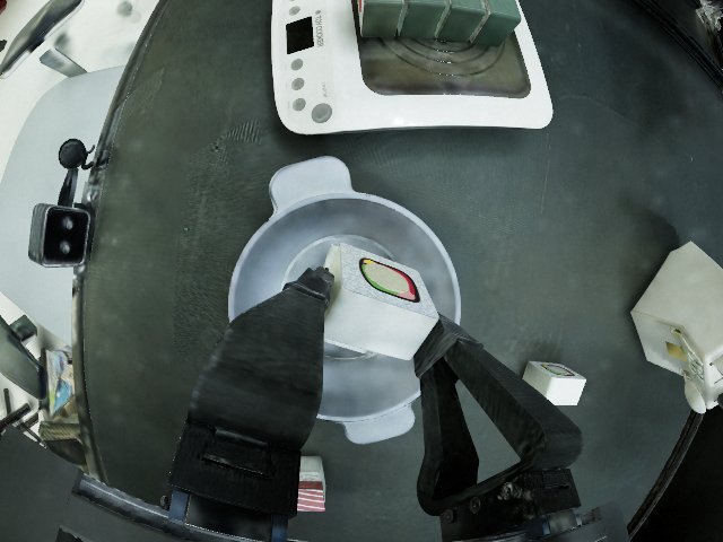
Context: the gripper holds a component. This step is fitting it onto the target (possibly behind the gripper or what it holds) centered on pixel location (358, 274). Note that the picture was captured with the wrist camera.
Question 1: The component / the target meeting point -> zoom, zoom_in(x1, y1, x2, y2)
zoom_in(260, 220, 450, 410)
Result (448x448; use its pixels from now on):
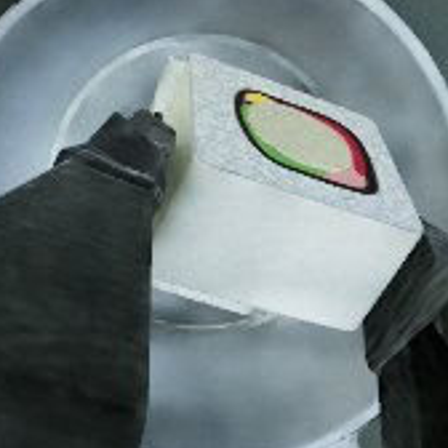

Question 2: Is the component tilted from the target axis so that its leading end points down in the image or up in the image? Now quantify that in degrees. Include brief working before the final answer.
Leading end at (233, 132)
50 mm back along its center line: (258, 293)
If it were straight, that would be at (246, 171)
The difference has a component of 128.6 px down in the image
At about 6.51 px/mm, that's 128.6 / 6.51 = 19.8 mm
Its back end leans asin(19.8 / 50) = 23° that way, so its leading end points up in the image
=> 23 degrees up

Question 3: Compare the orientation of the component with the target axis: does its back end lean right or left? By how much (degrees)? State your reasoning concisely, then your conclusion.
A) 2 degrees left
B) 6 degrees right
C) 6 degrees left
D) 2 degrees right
Leading end at (233, 132)
50 mm back along its center line: (258, 293)
If it were straight, that would be at (246, 171)
The difference has a component of 13.7 px right
At about 6.73 px/mm, that's 13.7 / 6.73 = 2.0 mm
Its back end leans asin(2.0 / 50) = 2° that way, so its leading end points left
=> D

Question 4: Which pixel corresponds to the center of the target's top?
(232, 128)

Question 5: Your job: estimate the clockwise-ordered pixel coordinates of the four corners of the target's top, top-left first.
(168, 56), (324, 106), (294, 198), (139, 150)

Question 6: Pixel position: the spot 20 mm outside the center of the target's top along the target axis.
(236, 139)

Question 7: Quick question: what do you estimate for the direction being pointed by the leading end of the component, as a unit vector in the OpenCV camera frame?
[-0.09, -0.48, 0.87]

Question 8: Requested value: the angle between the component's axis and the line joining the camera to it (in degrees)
30

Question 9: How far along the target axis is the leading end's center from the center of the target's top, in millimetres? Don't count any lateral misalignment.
Unclear from nearly end-on: about 0 to 14 mm. A side view would help.

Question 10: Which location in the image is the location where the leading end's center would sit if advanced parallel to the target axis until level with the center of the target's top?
(231, 129)

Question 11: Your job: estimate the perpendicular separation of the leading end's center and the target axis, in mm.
0.2
